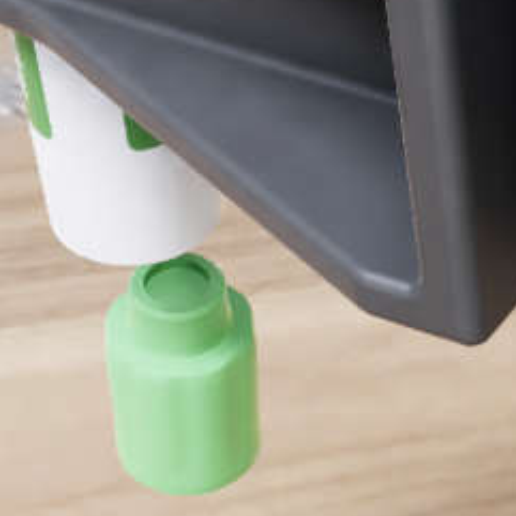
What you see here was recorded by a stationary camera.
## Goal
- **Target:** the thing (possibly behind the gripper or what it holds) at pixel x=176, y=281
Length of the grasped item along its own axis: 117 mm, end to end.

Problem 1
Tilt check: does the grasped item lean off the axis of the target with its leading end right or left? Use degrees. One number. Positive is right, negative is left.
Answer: 3
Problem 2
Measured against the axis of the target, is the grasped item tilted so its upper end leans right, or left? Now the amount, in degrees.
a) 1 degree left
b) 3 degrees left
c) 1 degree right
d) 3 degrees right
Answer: b
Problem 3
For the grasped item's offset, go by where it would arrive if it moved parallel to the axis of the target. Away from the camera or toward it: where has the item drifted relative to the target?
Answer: Toward it
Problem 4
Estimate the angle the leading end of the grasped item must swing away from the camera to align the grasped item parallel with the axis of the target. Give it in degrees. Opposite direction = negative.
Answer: 4
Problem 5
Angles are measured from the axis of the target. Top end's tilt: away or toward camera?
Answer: away
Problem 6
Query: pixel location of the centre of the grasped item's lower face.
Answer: (138, 212)
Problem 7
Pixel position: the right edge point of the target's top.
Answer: (226, 277)
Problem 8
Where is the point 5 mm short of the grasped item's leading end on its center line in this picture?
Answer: (132, 173)
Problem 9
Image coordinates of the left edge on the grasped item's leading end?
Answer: (51, 221)
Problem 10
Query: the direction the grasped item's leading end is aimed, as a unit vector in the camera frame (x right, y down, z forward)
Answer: [-0.04, 0.70, 0.71]
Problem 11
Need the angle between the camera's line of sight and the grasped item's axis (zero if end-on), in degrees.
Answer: 51 degrees
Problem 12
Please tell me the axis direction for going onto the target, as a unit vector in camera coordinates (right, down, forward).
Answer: [-0.10, 0.66, 0.74]
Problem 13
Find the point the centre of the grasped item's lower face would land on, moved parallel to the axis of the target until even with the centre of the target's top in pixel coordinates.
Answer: (148, 306)
